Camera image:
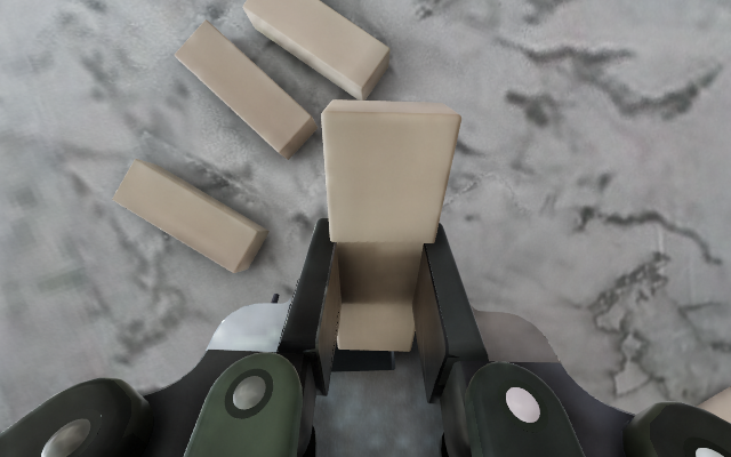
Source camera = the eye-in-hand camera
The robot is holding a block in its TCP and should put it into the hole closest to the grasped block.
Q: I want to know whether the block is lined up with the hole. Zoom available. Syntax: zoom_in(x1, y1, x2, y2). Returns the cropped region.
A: zoom_in(240, 50, 600, 410)
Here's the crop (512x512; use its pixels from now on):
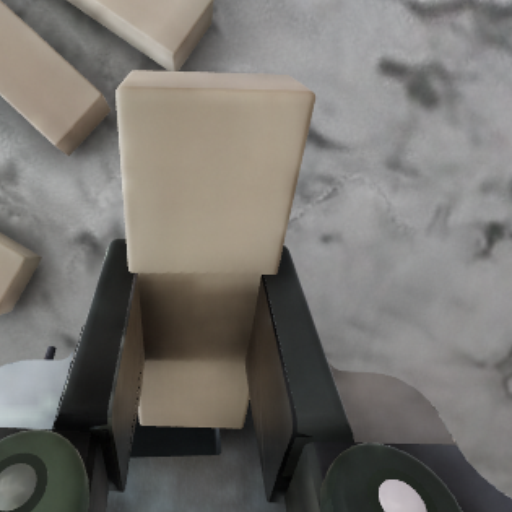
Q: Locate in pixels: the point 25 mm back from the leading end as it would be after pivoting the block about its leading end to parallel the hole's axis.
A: (187, 327)
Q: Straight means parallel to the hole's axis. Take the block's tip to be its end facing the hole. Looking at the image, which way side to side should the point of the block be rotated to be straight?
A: Right
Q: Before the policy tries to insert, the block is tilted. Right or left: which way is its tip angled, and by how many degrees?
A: Left, 4 degrees
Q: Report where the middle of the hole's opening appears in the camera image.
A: (166, 425)
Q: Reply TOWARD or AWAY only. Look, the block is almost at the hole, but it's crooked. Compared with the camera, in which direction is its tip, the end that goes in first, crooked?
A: AWAY
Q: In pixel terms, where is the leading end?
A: (191, 401)
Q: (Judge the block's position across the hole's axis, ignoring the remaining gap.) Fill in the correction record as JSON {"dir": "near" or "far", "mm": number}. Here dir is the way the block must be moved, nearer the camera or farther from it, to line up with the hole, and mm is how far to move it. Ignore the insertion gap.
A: {"dir": "near", "mm": 4.5}
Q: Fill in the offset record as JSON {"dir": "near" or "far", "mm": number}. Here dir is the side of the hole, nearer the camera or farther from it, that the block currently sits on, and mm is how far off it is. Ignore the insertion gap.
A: {"dir": "far", "mm": 4.5}
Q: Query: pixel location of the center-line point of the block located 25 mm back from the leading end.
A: (195, 333)
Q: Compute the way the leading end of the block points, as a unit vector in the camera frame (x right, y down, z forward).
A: [-0.02, 0.82, 0.57]
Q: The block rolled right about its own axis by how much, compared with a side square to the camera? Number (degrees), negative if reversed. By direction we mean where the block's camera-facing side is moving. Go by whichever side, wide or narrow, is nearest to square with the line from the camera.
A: 4
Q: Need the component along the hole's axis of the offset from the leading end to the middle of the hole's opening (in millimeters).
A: 2.5
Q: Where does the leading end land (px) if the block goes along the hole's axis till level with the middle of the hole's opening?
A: (191, 407)
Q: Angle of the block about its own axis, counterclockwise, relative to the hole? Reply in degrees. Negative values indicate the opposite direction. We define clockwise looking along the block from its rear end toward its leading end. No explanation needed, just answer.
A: -1
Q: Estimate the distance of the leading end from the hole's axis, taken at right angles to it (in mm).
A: 8.1
